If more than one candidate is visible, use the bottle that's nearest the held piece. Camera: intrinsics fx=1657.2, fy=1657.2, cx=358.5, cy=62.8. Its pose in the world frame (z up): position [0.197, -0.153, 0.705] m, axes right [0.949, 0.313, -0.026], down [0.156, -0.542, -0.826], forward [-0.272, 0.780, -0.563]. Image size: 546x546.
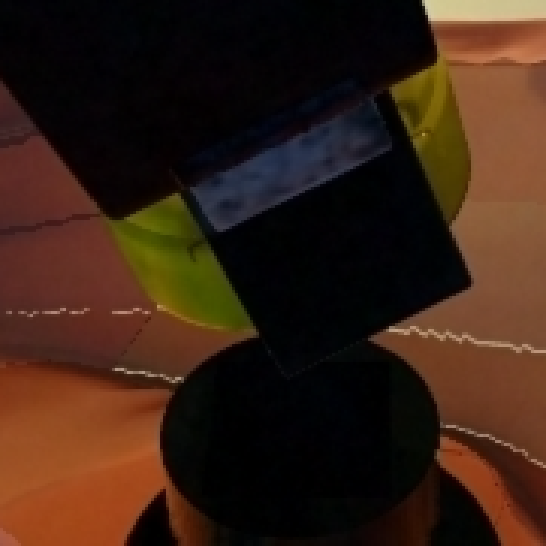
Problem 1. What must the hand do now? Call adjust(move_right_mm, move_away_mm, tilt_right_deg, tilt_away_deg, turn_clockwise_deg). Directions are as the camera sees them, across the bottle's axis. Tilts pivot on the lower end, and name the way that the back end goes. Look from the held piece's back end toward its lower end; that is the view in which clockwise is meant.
adjust(-1.3, -9.6, 14, 3, 0)
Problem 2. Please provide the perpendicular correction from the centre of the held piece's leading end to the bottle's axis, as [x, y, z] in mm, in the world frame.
[2.5, -9.3, 0.0]
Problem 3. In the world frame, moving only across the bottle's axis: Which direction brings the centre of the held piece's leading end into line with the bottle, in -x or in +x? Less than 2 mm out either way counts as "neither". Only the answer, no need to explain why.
+x
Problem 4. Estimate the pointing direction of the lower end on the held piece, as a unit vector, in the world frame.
[0.21, 0.13, -0.97]
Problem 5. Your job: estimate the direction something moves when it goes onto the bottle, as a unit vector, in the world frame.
[0.00, 0.00, -1.00]
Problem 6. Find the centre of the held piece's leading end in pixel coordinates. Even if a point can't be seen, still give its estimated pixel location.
(297, 195)
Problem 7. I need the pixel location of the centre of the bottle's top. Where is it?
(300, 426)
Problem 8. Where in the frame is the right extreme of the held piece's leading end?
(469, 150)
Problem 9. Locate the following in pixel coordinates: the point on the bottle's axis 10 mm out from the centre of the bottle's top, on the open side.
(296, 364)
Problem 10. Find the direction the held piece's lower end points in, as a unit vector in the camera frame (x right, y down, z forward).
[0.27, 0.76, 0.59]
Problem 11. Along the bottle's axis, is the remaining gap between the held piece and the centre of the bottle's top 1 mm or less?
no
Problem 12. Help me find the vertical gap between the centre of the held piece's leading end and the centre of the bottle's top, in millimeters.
26.5 mm
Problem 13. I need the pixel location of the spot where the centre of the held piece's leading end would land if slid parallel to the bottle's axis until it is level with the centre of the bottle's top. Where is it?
(307, 367)
